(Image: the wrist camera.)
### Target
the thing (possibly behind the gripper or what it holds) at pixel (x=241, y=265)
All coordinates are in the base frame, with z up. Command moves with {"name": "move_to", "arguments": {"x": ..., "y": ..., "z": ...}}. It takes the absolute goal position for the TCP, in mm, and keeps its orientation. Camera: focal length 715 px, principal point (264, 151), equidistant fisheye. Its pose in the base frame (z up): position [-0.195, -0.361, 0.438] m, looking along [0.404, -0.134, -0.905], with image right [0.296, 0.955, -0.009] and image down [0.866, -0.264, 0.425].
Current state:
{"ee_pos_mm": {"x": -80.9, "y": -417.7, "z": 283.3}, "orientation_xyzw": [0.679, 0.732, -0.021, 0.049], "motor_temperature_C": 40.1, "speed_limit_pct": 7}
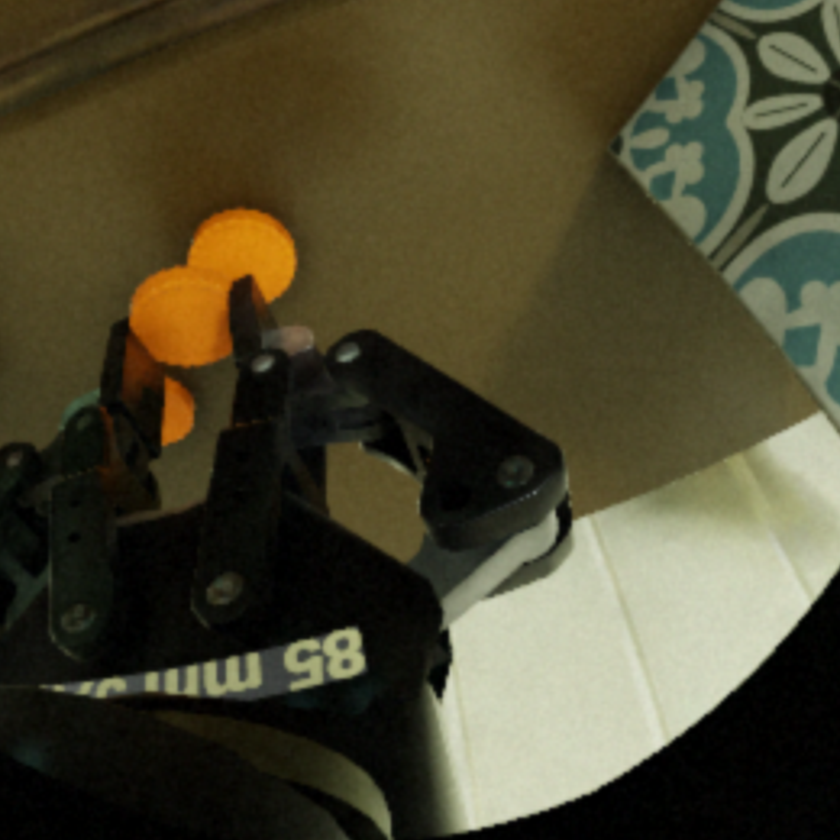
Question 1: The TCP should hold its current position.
{"name": "move_to", "arguments": {"x": -80.9, "y": -417.7, "z": 283.3}}
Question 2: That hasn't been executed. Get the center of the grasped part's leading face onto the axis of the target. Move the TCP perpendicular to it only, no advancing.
{"name": "move_to", "arguments": {"x": -77.4, "y": -404.3, "z": 283.3}}
